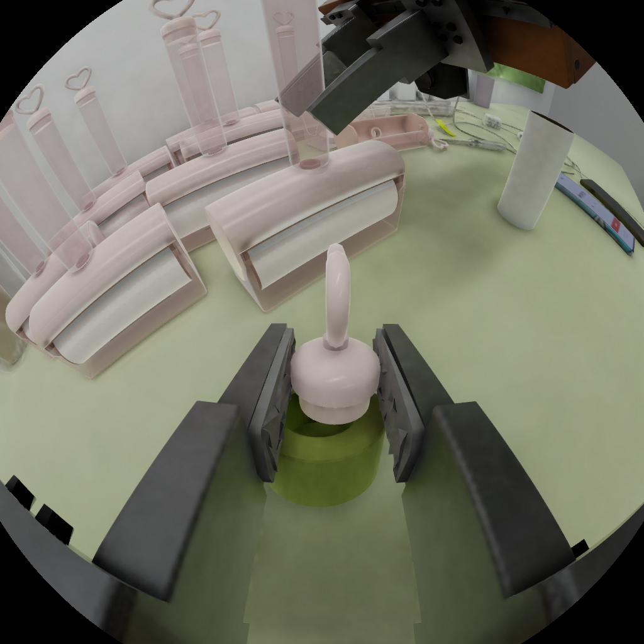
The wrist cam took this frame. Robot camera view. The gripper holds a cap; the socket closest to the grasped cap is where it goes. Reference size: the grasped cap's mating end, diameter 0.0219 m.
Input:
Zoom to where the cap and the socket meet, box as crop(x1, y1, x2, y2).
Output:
crop(240, 180, 550, 490)
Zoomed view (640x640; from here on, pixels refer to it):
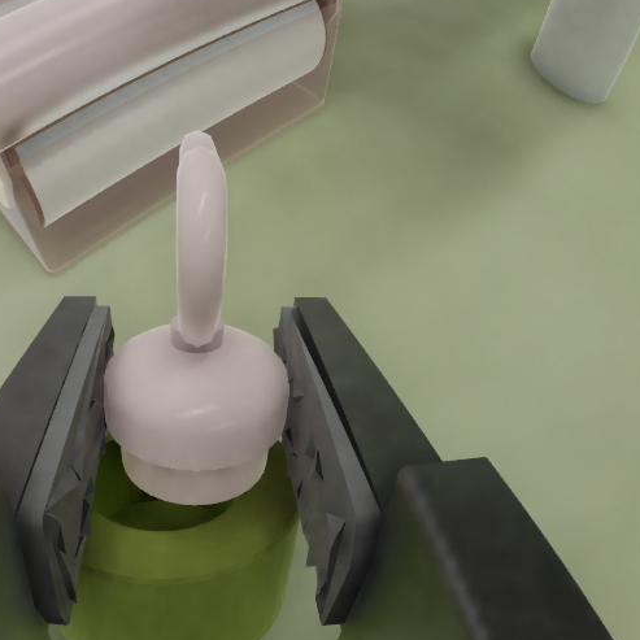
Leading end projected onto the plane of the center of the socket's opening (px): (193,487)
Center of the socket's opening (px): (161,474)
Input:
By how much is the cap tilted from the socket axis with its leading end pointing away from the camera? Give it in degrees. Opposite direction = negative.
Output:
4
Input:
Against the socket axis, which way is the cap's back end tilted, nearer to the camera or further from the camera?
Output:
Nearer
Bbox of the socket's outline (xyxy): [79, 429, 244, 531]
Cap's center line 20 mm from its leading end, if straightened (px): (196,310)
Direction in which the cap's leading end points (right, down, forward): [0.01, 0.92, 0.39]
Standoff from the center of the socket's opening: 5.7 mm
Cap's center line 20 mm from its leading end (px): (197,314)
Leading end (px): (194,454)
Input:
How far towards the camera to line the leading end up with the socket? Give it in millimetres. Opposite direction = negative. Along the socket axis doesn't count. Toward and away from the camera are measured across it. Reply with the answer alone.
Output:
-3.0
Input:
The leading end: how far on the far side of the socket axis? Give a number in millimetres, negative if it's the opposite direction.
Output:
-3.0
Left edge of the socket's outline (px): (79,472)
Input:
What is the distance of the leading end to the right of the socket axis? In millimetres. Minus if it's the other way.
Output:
4.4
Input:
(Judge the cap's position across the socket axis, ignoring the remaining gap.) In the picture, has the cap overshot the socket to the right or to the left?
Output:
It has overshot to the right.
